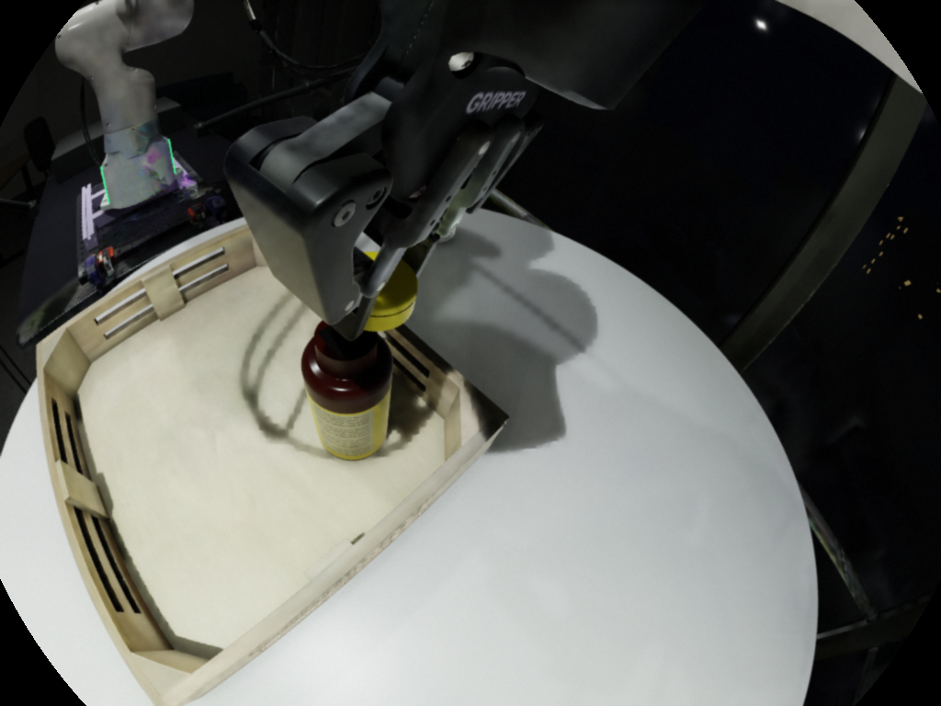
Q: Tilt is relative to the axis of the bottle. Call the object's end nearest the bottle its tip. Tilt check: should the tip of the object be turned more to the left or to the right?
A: right
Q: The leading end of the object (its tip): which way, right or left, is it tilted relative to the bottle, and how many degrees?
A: Left, 4°
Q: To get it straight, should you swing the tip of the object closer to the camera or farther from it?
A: closer
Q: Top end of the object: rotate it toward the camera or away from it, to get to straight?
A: Away
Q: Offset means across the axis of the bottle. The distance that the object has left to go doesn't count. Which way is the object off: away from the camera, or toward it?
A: away
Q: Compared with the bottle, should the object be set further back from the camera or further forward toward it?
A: Further forward
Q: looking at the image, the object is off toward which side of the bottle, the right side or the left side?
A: the right side
